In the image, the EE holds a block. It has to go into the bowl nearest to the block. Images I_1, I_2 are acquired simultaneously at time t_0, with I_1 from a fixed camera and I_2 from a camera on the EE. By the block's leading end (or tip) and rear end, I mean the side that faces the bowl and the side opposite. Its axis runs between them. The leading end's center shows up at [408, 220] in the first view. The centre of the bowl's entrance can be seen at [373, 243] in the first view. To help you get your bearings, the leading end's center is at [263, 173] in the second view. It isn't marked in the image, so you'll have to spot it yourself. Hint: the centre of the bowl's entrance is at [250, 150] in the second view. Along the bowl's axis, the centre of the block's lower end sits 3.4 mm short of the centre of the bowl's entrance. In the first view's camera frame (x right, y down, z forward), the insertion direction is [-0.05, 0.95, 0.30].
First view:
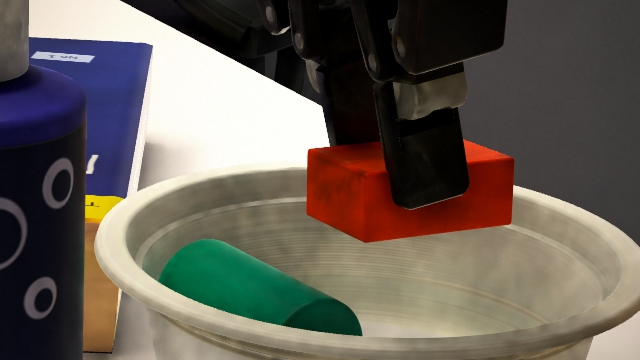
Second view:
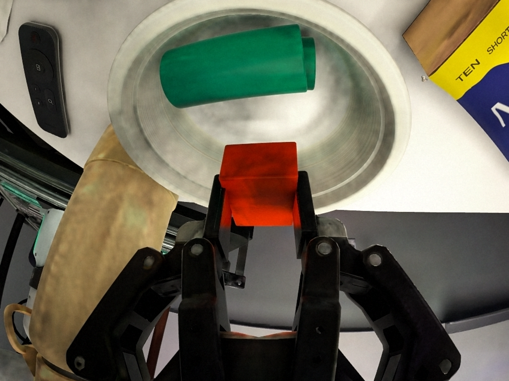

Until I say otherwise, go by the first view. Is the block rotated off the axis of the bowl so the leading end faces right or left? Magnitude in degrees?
right, 2 degrees
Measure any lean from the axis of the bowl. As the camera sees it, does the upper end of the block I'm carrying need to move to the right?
Yes
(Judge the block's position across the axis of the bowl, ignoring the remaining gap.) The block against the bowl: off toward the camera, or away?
away
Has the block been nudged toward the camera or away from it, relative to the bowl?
Away from it
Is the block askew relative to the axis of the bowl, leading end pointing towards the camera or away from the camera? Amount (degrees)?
towards, 3 degrees
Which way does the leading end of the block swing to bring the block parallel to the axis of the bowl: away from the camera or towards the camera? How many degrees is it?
away, 3 degrees
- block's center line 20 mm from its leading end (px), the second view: [261, 206]
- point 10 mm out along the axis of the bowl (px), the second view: [248, 166]
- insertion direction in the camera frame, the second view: [0.13, -0.84, 0.52]
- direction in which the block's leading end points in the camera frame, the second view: [0.06, -0.84, 0.53]
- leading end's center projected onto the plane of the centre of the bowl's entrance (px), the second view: [263, 168]
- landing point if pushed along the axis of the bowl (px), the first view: [407, 231]
